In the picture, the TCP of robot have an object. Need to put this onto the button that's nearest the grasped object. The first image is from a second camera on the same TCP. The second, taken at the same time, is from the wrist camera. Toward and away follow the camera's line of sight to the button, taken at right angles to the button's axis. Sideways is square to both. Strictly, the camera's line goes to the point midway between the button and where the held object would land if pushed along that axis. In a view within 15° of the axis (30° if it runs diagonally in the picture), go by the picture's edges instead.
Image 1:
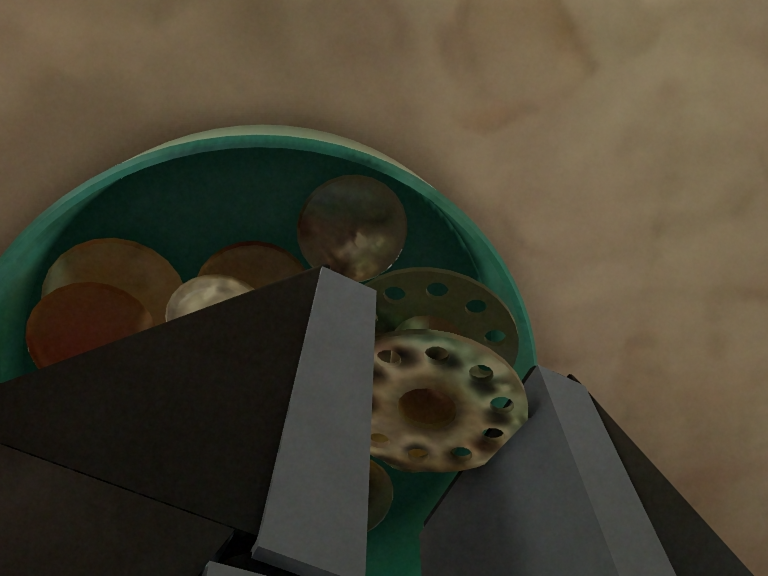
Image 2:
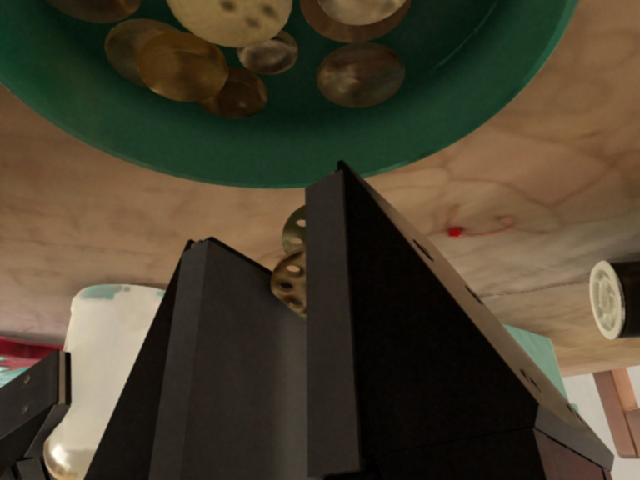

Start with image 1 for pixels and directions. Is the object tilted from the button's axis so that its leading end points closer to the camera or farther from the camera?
Closer
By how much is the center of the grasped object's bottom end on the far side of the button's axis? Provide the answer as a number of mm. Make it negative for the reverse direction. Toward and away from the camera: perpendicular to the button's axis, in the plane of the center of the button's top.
5.6
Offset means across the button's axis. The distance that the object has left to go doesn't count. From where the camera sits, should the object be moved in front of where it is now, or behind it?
in front
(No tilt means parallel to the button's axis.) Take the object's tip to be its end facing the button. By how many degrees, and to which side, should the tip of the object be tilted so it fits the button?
21° to the left
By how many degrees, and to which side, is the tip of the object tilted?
21° to the right
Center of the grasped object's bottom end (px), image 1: [428, 338]
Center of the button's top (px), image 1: [353, 232]
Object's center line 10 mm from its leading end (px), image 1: [423, 402]
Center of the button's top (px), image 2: [360, 81]
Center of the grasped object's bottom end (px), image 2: [338, 240]
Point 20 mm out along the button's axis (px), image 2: [367, 168]
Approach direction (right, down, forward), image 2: [-0.03, -0.92, 0.39]
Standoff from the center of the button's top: 33.5 mm
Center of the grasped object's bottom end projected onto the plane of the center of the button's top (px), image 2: [332, 90]
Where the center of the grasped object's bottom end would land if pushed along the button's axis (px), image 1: [382, 254]
